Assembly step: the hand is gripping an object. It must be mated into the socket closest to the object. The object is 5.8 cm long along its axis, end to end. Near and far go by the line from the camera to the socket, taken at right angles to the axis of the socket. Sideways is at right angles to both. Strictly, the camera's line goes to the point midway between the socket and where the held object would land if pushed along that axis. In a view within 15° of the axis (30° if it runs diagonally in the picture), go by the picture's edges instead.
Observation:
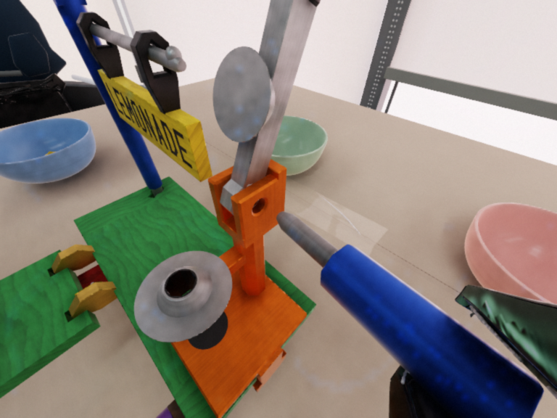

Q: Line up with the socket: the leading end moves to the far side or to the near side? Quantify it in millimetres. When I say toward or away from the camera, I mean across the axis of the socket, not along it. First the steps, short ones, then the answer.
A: Leading end at (280, 216), socket at (259, 206)
Gap along the axis ≈ 11.9 mm
Pushed straight in, it lands at (255, 197)
Its miss has a component of 9.0 px to the near side
Scale that way ≈ 1.52 px/mm
Offset = 9.0 / 1.52 = 5.9 mm
=> far side, 5.9 mm
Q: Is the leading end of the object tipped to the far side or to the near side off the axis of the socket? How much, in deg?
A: far side, 15 degrees
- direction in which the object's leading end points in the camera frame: [-0.57, -0.47, 0.67]
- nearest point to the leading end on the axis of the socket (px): (283, 224)
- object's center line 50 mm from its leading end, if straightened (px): (448, 337)
